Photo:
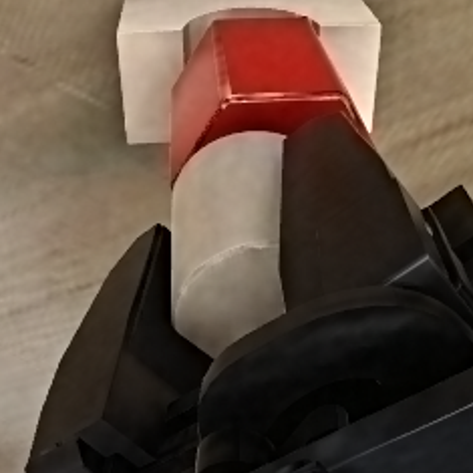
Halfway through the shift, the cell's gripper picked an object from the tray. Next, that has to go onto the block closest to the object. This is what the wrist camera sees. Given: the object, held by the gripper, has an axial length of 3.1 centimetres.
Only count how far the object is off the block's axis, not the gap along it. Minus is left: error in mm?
-5.8 mm

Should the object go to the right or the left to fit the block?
It should go to the right.

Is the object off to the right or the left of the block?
It's off to the left.
